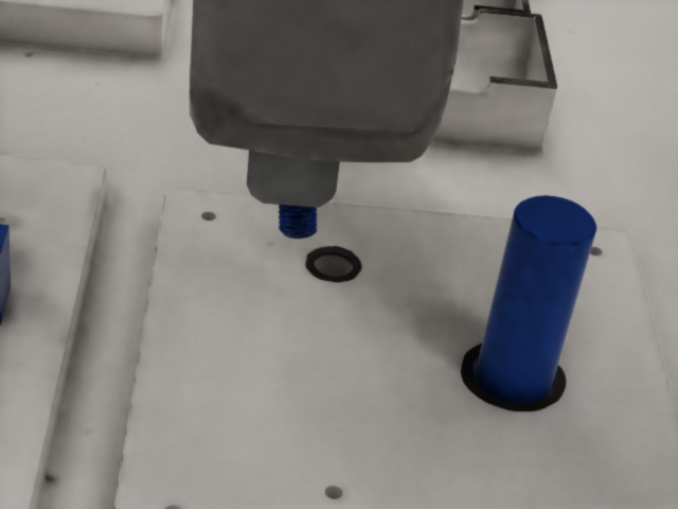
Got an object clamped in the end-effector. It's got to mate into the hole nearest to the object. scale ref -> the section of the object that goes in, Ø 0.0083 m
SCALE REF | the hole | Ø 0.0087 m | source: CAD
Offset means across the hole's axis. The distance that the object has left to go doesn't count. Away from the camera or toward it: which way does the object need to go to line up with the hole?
away
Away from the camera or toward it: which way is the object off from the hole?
toward
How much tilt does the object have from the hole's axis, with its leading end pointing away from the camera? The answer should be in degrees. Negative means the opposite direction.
-7
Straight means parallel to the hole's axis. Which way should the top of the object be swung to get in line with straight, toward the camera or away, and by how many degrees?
Toward the camera, 7°
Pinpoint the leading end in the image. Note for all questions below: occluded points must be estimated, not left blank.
x=297, y=229
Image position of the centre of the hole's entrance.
x=333, y=264
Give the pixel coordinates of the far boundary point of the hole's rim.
x=335, y=252
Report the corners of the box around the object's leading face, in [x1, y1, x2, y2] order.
[279, 220, 316, 239]
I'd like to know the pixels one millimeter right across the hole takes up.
4.5
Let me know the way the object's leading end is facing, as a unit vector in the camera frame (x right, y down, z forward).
[0.01, 0.87, 0.50]
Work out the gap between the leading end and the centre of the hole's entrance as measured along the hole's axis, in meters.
0.0101 m
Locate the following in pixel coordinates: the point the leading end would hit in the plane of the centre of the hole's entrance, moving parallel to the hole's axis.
x=293, y=266
